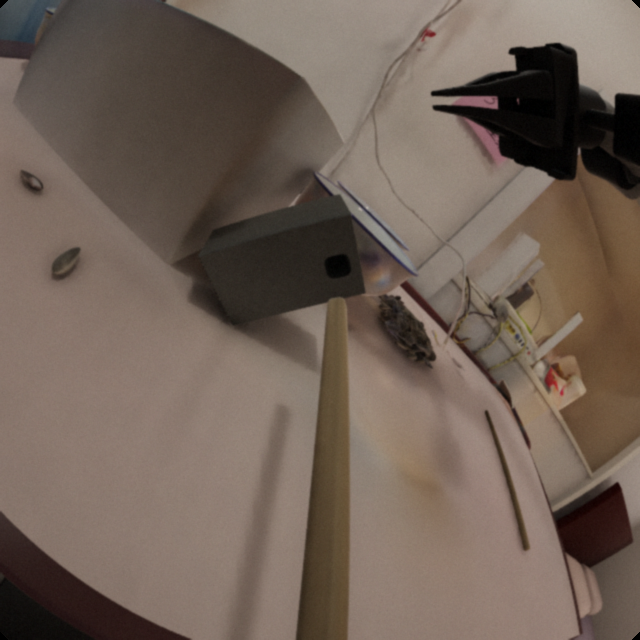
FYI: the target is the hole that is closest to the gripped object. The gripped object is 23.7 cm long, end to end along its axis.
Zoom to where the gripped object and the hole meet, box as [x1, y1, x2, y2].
[270, 200, 440, 370]
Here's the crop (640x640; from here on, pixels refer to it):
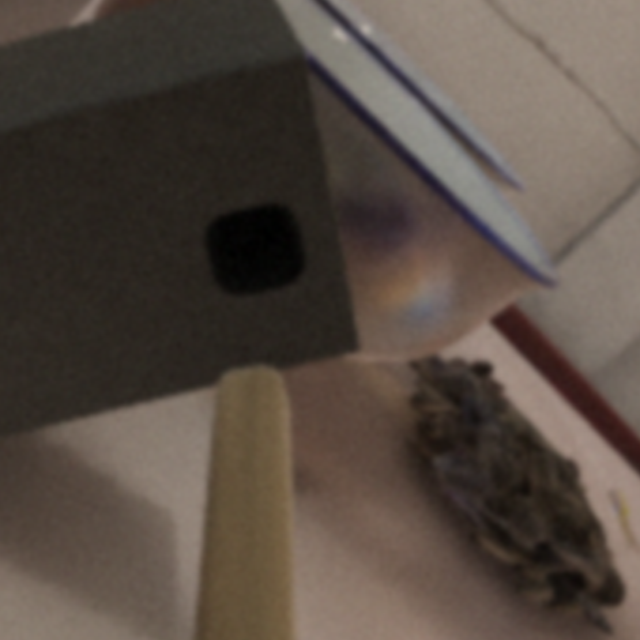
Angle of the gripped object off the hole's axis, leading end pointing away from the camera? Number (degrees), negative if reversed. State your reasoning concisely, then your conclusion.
If it were straight, the gripped object would be seen about 36° from end-on
It's seen about 27° from end-on
Its rear end leans 36 - 27 = 9° towards the camera, so its leading end points away from the camera
So: 9
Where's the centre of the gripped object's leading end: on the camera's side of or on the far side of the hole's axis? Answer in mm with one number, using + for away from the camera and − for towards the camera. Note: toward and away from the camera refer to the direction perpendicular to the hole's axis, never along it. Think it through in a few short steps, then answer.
Leading end at [252, 393], hole at [255, 250]
Gap along the axis ≈ 32.1 mm
Pushed straight in, it lands at [218, 241]
Its miss has a component of 18.3 px towards the camera
Scale that way ≈ 7.15 px/mm
Offset = 18.3 / 7.15 = 2.6 mm
So: -2.6
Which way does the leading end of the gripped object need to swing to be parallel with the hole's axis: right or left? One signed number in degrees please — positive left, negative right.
6
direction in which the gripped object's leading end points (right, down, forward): [0.06, -0.50, 0.86]
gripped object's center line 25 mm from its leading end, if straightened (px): [291, 568]
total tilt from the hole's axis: 12°
